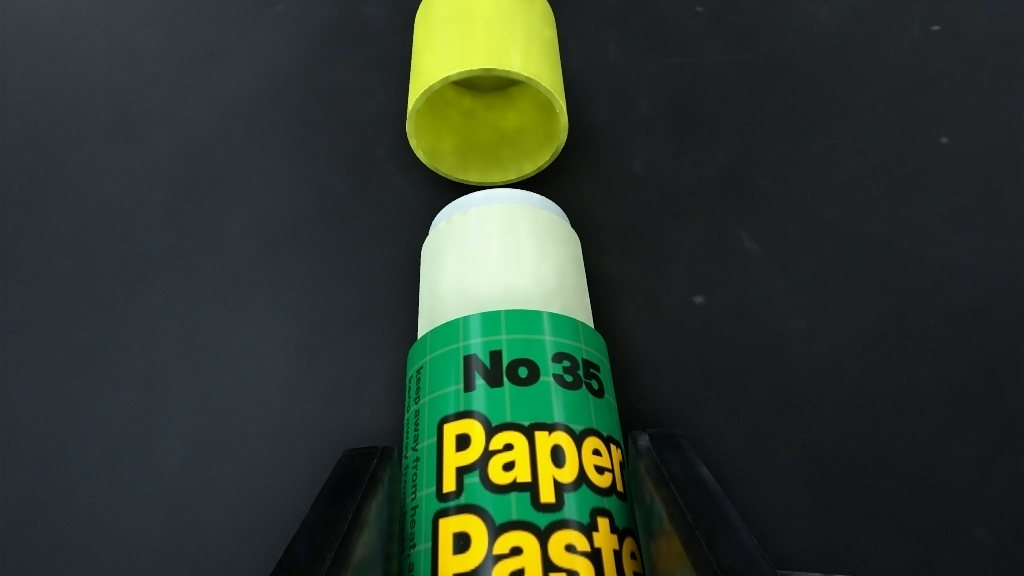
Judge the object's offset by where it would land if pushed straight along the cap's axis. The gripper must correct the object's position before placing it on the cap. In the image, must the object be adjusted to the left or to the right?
To the left
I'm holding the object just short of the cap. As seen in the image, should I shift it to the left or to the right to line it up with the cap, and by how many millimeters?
To the left, 1.7 mm
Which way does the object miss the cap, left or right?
right
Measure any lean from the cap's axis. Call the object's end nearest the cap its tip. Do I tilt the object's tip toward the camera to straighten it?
Yes.
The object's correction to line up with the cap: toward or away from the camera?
Toward
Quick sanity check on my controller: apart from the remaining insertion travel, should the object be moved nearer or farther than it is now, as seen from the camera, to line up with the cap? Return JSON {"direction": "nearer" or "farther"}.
{"direction": "nearer"}
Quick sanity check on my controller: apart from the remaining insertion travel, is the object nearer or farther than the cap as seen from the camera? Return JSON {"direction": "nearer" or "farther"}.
{"direction": "farther"}
